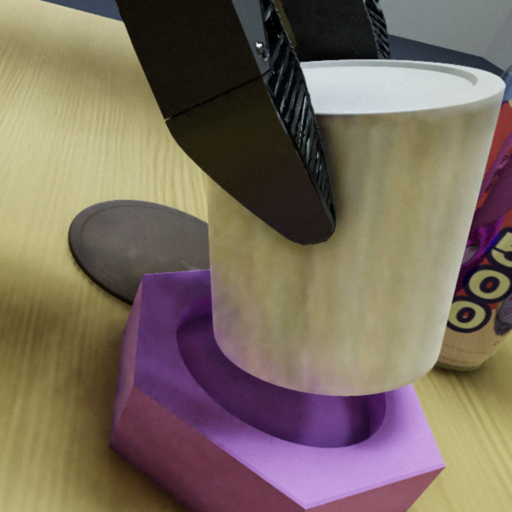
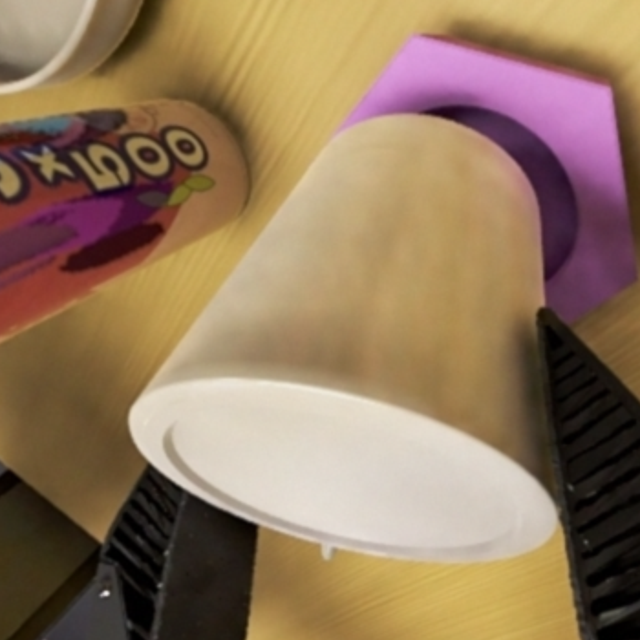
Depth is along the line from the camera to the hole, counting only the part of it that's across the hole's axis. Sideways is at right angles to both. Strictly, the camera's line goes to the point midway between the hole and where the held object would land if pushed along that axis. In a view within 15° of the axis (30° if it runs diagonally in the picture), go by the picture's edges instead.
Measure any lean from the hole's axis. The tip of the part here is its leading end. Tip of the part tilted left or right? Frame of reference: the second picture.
Left

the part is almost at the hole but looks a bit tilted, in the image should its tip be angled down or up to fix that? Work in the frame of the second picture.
its tip should be angled down.

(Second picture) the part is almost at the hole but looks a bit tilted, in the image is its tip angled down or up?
its tip is angled up.

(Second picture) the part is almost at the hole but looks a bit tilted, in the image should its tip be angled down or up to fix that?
its tip should be angled down.

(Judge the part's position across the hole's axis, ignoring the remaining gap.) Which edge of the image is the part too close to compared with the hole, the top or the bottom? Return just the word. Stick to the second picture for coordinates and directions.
top

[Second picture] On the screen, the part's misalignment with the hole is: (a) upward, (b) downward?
(a) upward

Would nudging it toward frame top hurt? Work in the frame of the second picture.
Yes

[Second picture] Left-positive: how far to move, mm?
-10.5 mm

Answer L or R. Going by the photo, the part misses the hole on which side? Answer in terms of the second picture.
L

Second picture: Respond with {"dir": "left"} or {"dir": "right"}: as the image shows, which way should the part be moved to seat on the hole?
{"dir": "right"}
